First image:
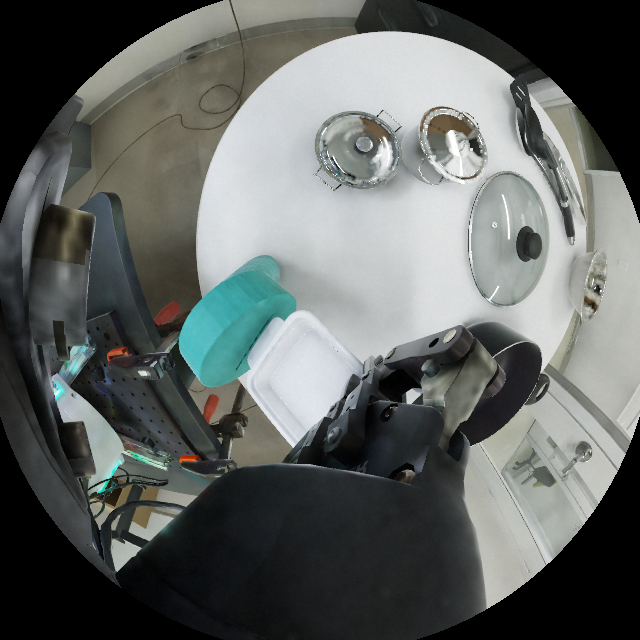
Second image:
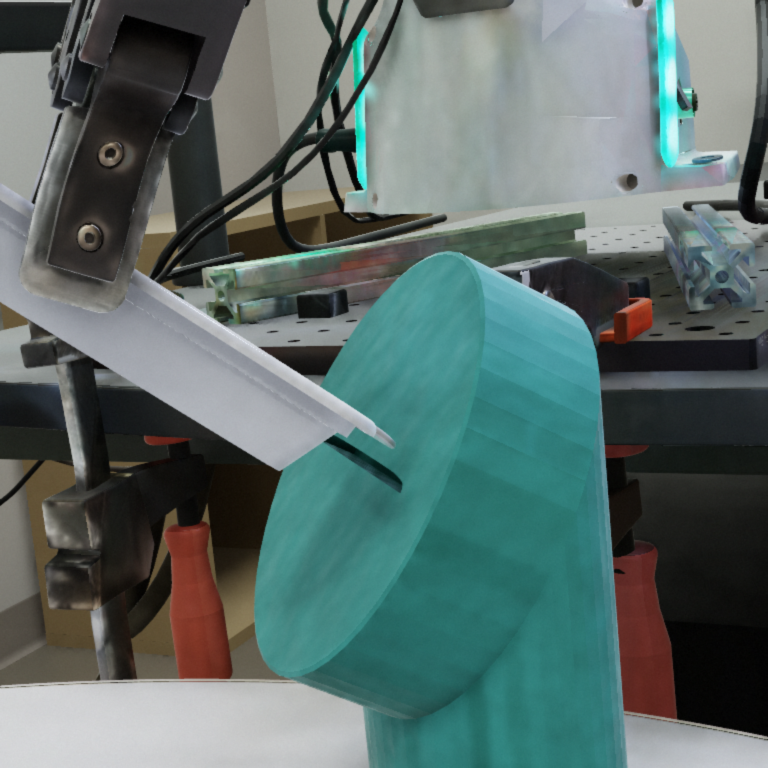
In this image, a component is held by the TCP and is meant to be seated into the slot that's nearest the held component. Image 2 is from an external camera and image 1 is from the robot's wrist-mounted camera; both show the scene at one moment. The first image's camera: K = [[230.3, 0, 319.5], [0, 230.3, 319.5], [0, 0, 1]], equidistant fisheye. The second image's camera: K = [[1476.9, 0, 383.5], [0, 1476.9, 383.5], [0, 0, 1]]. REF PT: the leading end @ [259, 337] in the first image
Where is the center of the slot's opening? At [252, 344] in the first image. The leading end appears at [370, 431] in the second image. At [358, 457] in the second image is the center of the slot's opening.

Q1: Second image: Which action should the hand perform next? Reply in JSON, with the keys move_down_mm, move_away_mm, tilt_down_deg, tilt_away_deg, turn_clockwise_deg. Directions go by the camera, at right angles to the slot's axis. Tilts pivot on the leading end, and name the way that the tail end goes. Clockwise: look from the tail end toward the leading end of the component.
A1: {"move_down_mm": 7.4, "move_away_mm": 17.5, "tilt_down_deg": 8, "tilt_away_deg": 0, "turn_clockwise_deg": 0}
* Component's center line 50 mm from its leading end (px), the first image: [294, 379]
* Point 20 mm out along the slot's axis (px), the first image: [265, 359]
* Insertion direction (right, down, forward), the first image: [-0.72, -0.65, 0.22]
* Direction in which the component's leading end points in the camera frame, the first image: [-0.66, -0.66, 0.35]
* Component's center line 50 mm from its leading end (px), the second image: [207, 328]
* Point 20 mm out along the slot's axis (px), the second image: [292, 428]
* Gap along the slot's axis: 0.6 cm
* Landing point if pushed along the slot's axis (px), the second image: [390, 440]
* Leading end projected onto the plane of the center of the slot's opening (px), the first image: [255, 332]
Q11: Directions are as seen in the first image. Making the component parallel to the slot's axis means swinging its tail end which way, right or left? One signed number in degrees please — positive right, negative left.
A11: 5
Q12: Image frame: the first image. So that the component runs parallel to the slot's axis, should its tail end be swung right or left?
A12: Right
